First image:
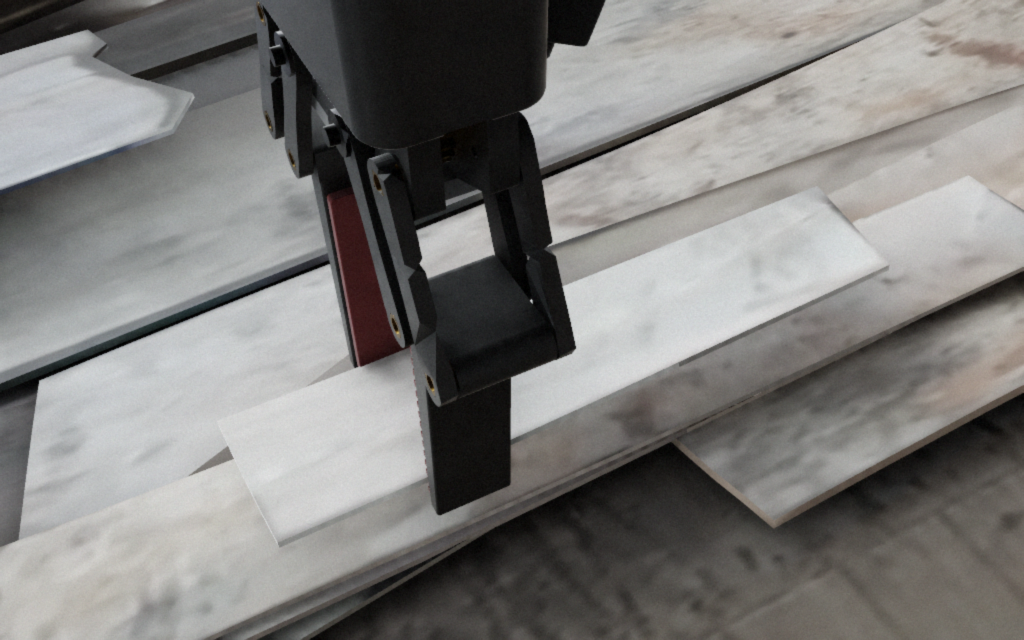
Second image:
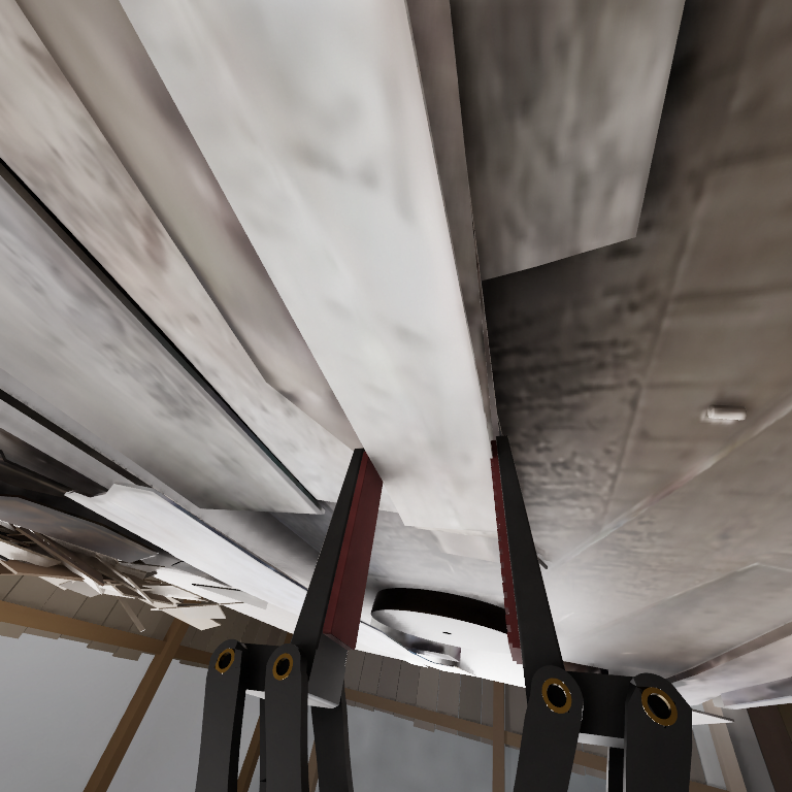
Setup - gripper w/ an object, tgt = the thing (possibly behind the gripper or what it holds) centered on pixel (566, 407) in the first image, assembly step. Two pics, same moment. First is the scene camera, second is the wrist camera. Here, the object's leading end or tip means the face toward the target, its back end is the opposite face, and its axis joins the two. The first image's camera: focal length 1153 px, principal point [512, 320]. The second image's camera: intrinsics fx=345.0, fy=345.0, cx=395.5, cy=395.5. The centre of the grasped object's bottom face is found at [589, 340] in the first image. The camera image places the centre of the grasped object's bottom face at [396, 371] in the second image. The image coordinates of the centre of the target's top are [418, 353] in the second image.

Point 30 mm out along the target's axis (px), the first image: [555, 339]
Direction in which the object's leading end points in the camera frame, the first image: [0.11, 0.75, 0.65]
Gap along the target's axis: 22 mm
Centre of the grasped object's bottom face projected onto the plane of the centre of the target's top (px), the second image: [408, 330]
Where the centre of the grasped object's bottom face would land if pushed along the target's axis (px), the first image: [595, 390]
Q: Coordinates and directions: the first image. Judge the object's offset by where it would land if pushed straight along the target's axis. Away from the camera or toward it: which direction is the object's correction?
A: Toward the camera.
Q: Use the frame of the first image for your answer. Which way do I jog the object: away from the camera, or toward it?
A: toward
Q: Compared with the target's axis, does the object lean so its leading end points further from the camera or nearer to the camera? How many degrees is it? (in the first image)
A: 1° nearer
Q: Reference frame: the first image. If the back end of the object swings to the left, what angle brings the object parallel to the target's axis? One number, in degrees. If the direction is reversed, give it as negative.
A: 1
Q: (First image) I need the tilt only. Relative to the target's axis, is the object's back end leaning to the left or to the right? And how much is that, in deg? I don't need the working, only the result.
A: 1° right
